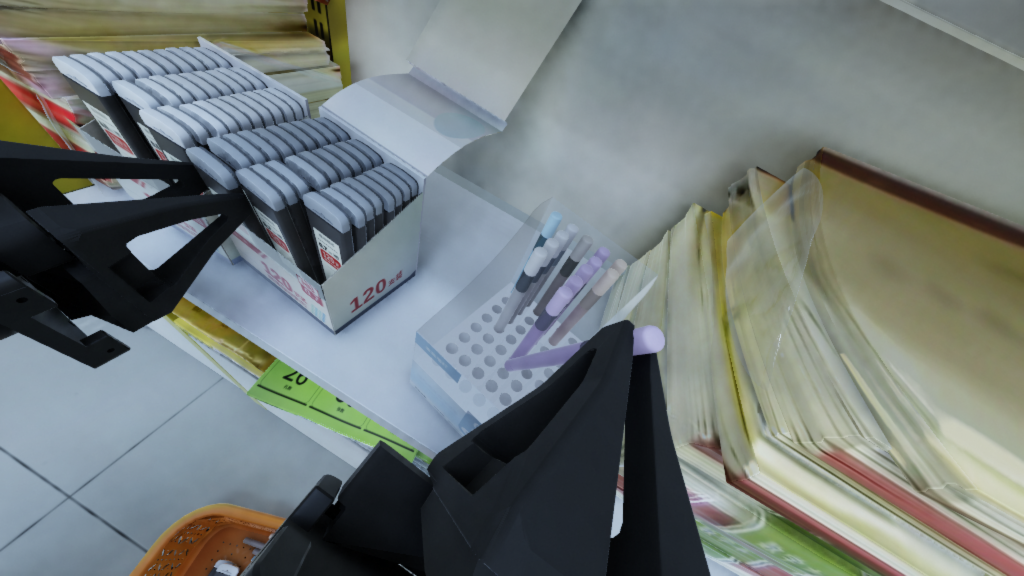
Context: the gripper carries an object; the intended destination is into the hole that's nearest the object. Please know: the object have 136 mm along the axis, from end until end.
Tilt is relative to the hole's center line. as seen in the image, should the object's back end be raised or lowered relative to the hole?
it should be raised.

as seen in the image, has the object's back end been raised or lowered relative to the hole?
it's been lowered.

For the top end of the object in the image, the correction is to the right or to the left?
left

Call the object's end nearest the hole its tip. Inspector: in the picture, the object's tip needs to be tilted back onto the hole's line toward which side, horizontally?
Right

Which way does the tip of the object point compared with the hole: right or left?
Left
